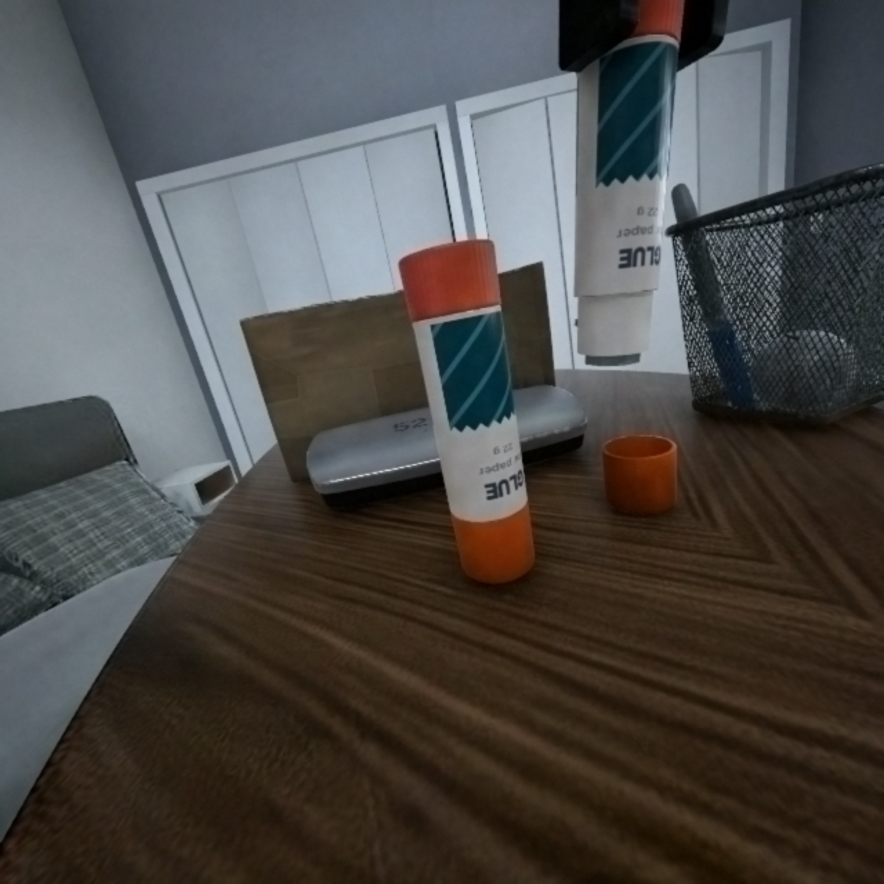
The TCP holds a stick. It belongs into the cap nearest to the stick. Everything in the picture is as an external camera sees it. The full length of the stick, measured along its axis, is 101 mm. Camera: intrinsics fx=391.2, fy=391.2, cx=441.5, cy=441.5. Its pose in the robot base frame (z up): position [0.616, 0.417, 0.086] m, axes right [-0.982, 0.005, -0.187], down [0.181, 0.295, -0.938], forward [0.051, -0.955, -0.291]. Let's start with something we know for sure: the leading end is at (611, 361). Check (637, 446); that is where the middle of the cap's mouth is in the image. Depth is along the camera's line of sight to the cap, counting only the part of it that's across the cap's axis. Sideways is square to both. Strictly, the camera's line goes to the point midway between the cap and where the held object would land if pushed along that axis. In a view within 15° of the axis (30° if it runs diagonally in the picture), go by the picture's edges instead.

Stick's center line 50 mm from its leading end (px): (618, 202)
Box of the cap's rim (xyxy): [604, 436, 672, 457]
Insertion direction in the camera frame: [0.19, 0.94, 0.29]
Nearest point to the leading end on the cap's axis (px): (633, 355)
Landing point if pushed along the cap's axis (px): (616, 453)
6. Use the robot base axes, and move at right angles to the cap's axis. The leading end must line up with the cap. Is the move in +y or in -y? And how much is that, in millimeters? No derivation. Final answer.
-y, 3.8 mm
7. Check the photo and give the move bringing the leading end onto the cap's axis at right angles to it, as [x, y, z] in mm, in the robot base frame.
[-9.7, -3.8, 0.0]
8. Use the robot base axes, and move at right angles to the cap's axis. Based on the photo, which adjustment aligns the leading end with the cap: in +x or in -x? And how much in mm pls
-x, 9.7 mm
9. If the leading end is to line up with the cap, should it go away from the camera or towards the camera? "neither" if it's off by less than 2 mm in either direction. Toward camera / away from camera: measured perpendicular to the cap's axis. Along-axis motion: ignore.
Away
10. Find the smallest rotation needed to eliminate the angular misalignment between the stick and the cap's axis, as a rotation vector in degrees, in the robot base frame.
[3, 5, 0]
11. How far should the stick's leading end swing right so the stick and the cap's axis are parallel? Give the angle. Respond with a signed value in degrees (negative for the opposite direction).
6
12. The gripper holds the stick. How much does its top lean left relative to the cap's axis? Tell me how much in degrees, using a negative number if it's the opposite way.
-6
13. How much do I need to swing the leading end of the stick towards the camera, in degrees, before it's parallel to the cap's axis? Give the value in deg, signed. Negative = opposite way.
1
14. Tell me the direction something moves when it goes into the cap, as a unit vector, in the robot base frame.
[0.00, 0.00, -1.00]
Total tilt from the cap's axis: 6°
